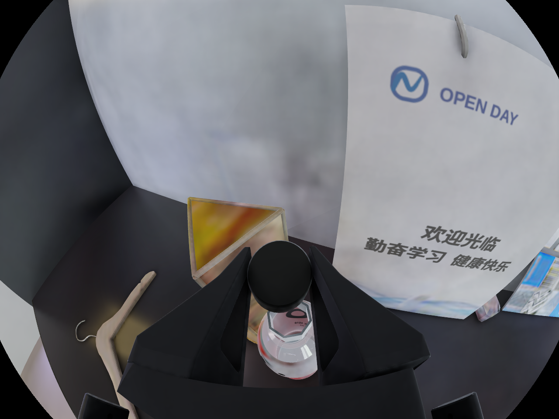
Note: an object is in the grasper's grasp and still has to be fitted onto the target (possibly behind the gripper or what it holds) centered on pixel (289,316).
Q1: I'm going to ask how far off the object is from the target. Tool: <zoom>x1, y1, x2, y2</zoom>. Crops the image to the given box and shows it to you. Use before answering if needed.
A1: <zoom>230, 220, 360, 350</zoom>
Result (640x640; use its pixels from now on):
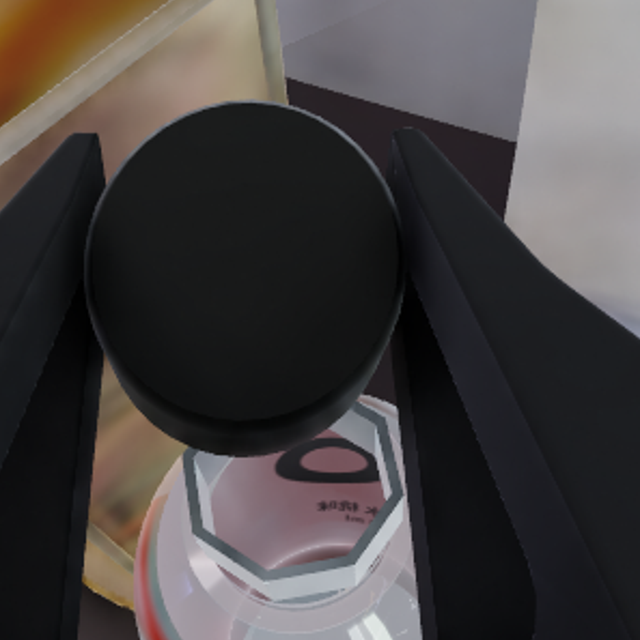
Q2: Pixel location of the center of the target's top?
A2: (290, 477)
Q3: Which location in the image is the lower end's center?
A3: (245, 301)
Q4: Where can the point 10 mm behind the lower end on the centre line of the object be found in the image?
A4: (245, 276)
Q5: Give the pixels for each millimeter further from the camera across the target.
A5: 7.6
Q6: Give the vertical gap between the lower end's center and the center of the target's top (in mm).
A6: 27 mm
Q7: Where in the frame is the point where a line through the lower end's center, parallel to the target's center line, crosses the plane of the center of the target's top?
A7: (269, 396)
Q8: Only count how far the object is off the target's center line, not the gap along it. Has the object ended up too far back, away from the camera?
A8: Yes
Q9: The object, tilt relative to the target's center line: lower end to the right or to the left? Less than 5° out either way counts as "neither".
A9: neither
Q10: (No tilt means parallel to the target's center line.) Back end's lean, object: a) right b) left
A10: a
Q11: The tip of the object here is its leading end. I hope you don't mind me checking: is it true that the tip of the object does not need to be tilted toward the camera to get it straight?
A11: No
